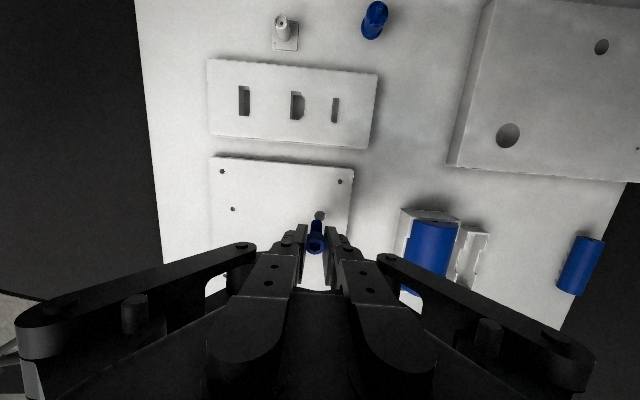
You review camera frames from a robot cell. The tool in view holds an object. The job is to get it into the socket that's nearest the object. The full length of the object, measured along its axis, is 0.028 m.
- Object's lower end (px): (316,223)
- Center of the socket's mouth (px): (320,216)
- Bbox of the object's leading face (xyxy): [311, 218, 322, 228]
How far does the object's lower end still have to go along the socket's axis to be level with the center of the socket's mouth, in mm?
Hard to tell from this far: roughly 1 to 18 mm. A closer look would settle it.
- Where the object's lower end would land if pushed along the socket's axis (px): (316,218)
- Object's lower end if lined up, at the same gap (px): (320,220)
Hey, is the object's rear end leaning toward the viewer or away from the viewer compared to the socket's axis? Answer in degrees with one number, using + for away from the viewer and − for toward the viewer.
11
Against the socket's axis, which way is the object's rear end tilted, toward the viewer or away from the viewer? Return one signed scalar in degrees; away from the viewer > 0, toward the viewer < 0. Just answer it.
11
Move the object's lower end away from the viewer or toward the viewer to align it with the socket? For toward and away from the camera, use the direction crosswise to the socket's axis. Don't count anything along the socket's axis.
Toward
